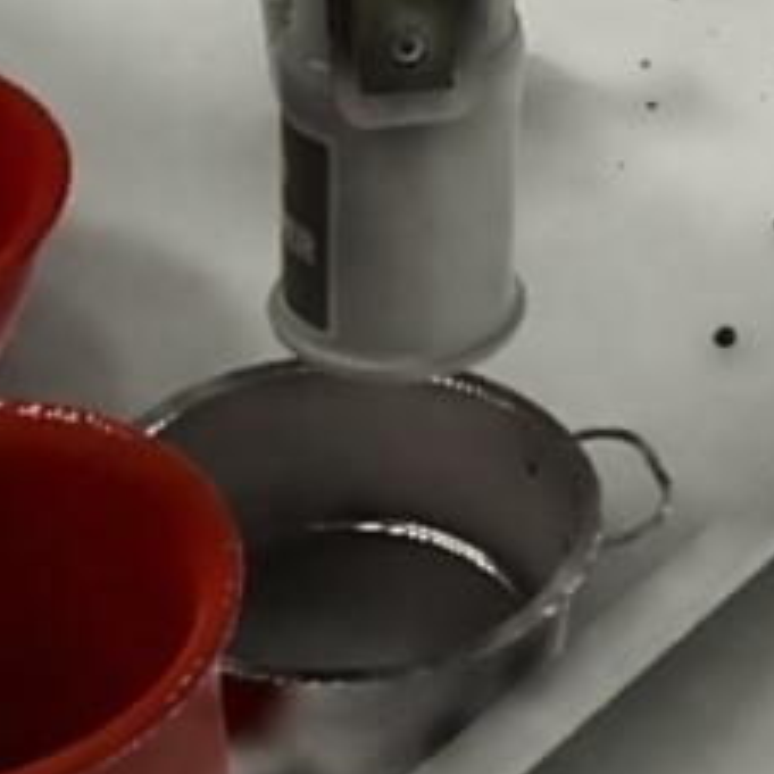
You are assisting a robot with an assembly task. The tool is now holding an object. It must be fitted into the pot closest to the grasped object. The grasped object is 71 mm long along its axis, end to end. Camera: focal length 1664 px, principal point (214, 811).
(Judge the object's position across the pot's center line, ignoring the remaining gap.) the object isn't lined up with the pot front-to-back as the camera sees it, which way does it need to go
forward, toward the camera

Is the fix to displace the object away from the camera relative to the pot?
No

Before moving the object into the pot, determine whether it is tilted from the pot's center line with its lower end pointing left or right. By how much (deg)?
left, 0.5°
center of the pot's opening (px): (333, 501)
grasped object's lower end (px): (395, 311)
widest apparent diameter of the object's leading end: 257 px
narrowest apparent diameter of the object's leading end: 140 px
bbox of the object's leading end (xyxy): [268, 244, 525, 385]
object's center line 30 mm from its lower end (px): (398, 152)
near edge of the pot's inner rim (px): (332, 667)
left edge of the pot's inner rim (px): (93, 507)
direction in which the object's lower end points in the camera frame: [0.07, 0.66, 0.75]
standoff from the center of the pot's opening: 28.3 mm
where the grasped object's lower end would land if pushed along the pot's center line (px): (395, 441)
